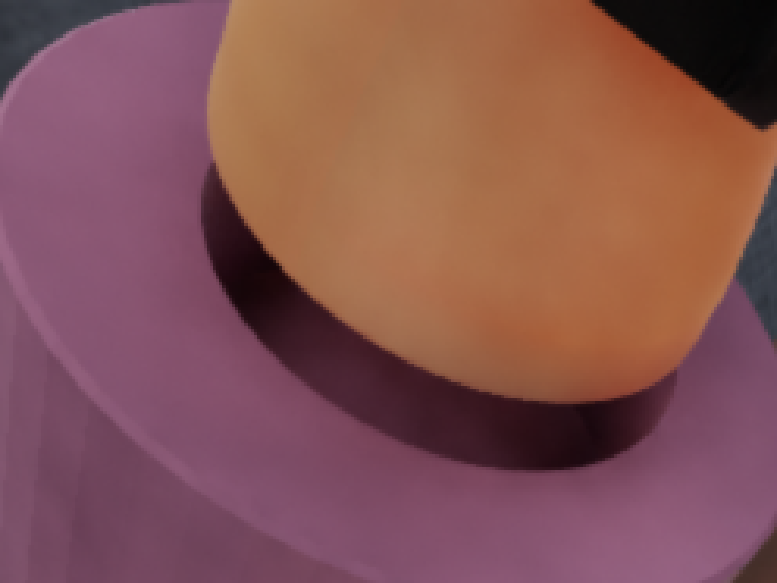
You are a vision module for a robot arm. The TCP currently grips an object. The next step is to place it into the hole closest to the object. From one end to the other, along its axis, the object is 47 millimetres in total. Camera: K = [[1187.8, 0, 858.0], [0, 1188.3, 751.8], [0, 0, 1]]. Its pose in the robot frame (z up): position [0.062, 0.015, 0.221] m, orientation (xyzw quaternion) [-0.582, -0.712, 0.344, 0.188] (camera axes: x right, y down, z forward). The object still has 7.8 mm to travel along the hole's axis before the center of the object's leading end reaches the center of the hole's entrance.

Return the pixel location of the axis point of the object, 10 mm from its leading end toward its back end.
[525, 109]
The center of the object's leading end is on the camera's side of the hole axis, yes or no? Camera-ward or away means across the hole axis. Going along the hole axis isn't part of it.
yes
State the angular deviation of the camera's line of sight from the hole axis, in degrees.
52
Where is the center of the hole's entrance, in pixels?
[464, 287]
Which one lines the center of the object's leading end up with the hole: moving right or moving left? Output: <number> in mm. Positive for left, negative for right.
-1
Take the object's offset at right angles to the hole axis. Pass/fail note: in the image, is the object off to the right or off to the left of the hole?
Off to the left
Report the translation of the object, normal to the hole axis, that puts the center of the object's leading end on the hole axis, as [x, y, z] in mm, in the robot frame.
[-2.3, 0.3, -0.2]
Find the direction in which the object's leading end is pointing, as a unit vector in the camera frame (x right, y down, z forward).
[-0.55, 0.46, 0.69]
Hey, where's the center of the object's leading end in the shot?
[478, 221]
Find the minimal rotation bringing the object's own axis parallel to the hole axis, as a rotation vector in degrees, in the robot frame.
[1, 0, 0]
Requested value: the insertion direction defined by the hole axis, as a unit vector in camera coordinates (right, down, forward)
[-0.54, 0.47, 0.70]
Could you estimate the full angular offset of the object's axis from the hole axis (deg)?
1
